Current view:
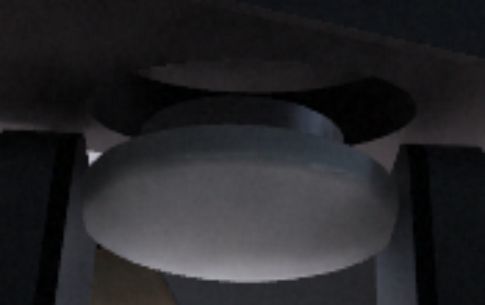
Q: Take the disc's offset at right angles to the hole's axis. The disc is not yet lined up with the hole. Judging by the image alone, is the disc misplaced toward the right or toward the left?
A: Toward the left

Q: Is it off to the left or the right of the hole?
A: left

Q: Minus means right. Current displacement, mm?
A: 0.9 mm

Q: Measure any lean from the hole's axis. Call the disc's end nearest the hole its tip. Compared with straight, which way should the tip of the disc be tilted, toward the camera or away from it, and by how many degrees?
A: Toward the camera, 11°
